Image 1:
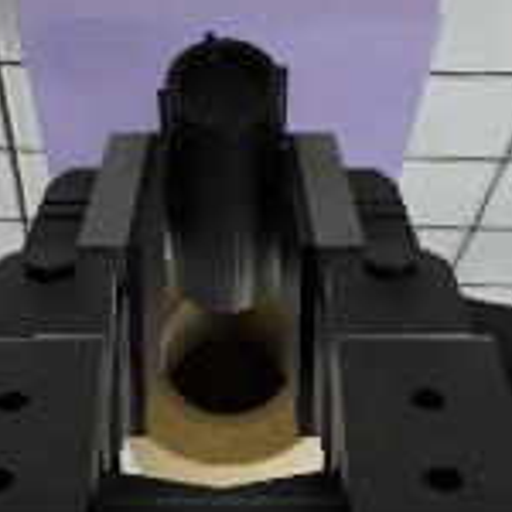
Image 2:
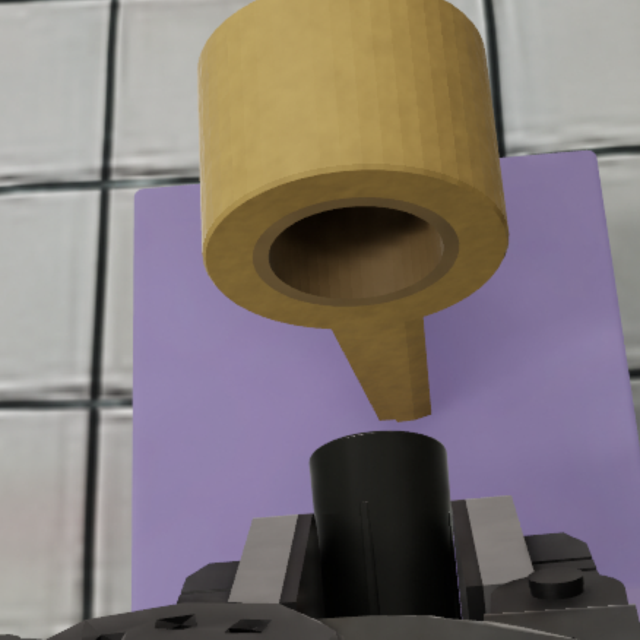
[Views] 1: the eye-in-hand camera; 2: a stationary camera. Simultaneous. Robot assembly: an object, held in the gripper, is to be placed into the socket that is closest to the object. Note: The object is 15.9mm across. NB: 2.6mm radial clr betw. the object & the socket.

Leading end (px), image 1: [224, 263]
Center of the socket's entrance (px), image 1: [227, 349]
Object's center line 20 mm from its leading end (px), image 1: [224, 185]
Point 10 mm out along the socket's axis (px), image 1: [227, 324]
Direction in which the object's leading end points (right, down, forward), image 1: [-0.01, 0.63, 0.78]
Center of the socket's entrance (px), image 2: [355, 254]
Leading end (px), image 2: [377, 455]
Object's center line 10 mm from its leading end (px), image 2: [384, 539]
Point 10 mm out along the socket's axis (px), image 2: [361, 326]
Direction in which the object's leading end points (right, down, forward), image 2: [-0.05, -0.85, 0.52]
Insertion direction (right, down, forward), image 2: [-0.03, -0.80, 0.59]
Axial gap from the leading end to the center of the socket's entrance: 25.5 mm
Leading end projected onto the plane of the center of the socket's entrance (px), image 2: [362, 266]
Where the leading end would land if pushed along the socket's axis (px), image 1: [224, 331]

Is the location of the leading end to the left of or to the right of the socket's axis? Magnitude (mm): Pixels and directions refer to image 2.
0.7 mm right

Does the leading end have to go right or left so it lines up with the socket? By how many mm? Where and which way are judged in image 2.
0.7 mm left

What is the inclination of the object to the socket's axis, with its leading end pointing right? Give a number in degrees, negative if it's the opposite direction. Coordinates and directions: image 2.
-0.4

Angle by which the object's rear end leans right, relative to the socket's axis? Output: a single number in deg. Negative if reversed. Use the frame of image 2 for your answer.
0.4

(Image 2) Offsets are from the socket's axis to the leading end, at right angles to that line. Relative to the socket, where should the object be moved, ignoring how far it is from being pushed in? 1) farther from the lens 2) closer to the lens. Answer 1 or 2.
2

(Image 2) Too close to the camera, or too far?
Too far.

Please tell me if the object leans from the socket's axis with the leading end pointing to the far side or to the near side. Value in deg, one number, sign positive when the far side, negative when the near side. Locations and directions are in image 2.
-5.0

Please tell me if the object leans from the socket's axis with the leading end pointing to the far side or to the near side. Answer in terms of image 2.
Near side

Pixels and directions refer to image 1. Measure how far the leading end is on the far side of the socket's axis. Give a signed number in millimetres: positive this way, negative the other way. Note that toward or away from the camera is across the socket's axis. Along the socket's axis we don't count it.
2.9
